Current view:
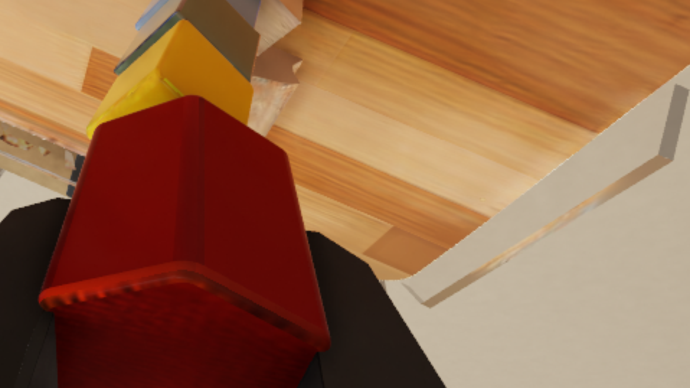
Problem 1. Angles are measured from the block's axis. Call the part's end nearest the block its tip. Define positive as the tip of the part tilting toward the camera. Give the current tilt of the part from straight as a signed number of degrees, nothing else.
-7
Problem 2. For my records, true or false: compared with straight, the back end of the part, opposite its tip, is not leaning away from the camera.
True
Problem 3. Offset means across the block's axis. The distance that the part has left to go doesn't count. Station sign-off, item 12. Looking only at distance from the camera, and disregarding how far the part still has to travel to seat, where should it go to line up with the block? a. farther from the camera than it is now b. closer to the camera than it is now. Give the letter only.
a
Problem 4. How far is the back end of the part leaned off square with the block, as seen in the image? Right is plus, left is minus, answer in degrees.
9°
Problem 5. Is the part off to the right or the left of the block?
It's off to the right.
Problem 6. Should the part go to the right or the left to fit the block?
It should go to the left.
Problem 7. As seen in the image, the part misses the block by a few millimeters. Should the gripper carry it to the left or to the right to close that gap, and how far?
To the left, 8 mm
